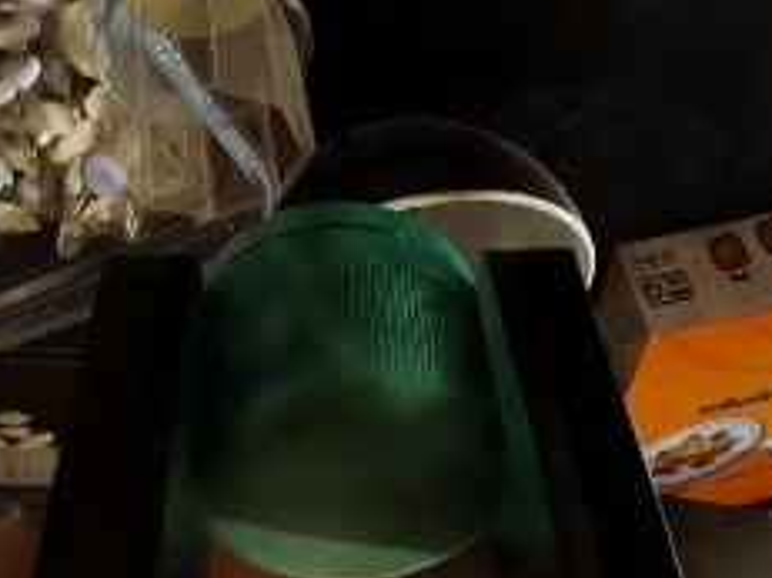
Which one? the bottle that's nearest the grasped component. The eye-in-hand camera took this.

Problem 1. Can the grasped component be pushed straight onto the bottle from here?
Not yet. Tilt the grasped component's back end 7.3 degrees right and 15.6 degrees away from the camera, pivoting on its leading end. Move the grasped component 0.0094 m left and 0.0021 m towards the camera. Then push it straight on.
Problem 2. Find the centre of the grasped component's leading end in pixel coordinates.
x=338, y=312
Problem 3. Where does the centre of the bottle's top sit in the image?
x=213, y=155
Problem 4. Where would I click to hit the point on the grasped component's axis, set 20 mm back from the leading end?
x=346, y=490
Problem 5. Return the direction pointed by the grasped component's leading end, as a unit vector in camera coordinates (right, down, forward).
[-0.11, -0.51, 0.86]
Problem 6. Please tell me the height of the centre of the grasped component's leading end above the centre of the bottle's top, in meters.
0.0190 m
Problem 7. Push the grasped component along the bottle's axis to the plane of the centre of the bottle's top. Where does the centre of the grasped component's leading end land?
x=307, y=155
